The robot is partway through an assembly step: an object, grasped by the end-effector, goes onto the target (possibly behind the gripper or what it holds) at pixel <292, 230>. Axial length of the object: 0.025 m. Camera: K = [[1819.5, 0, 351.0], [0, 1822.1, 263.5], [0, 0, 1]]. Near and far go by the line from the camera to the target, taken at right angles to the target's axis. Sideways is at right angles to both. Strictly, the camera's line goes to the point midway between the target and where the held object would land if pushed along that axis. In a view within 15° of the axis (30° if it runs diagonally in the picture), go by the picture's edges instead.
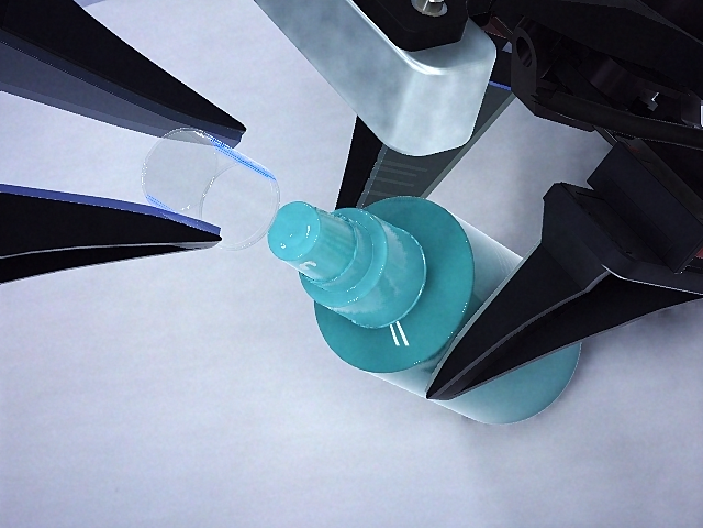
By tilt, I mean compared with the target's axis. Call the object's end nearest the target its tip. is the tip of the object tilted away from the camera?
yes

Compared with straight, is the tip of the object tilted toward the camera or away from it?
The tip is tilted 3° away from the camera.

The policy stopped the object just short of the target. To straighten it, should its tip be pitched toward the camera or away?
Its tip should be pitched toward the camera.

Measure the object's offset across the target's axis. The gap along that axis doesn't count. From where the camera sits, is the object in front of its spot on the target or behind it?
in front

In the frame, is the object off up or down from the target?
down

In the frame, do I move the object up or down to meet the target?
up

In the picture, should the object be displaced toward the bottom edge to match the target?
No
